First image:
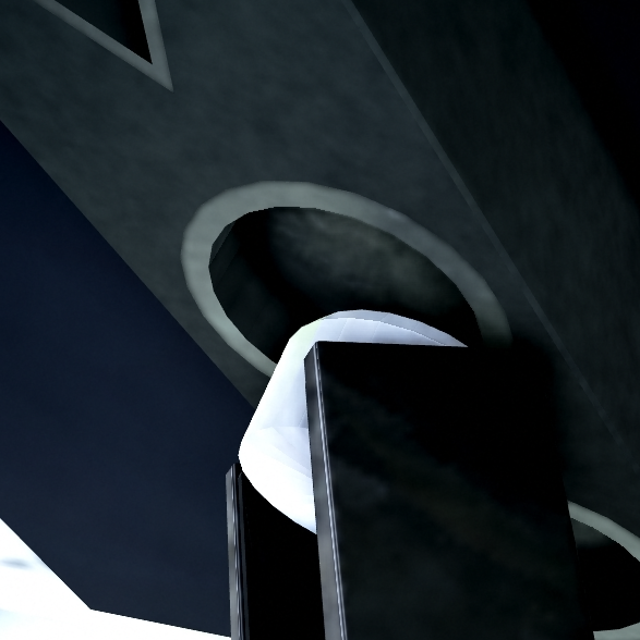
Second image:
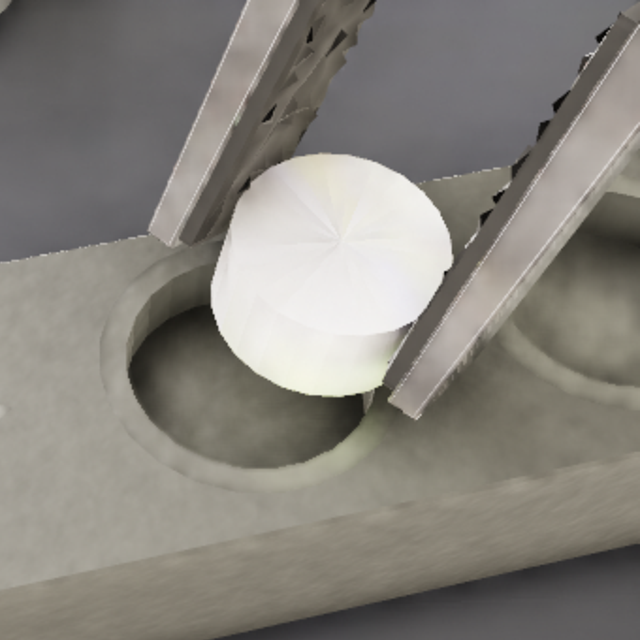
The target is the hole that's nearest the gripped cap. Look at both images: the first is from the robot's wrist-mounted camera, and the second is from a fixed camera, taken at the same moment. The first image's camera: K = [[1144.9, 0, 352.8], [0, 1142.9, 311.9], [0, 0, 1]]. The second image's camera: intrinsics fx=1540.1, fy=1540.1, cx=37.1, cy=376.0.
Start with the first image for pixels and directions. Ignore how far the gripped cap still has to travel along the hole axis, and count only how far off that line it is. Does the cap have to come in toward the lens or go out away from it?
in

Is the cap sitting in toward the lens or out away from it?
out

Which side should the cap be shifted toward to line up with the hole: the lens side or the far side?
the lens side

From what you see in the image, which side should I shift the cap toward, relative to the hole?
The left

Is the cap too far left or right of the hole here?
right

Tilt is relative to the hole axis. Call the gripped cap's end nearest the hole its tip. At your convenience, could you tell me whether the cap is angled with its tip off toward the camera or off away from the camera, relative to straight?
Toward
